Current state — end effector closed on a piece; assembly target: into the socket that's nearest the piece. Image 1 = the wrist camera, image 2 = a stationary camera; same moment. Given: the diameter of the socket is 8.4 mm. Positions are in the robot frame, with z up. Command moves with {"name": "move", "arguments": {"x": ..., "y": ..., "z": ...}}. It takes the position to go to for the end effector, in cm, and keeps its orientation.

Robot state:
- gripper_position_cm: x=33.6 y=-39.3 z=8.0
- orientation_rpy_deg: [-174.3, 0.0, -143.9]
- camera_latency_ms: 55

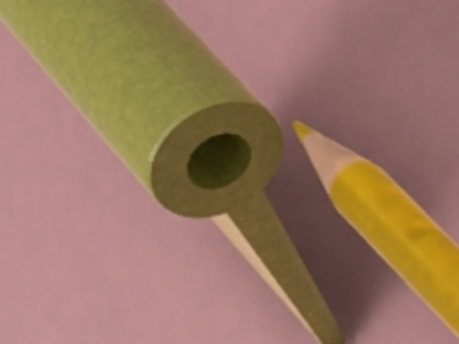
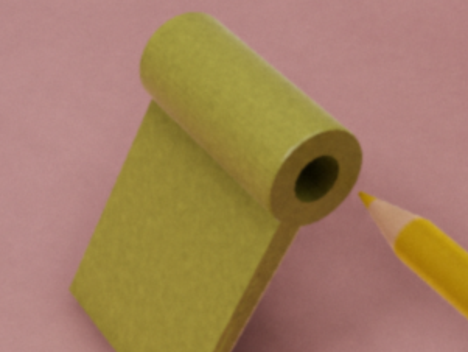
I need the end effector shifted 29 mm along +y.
{"name": "move", "arguments": {"x": 33.6, "y": -36.4, "z": 8.0}}
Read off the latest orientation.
[-174.3, 0.0, -143.9]
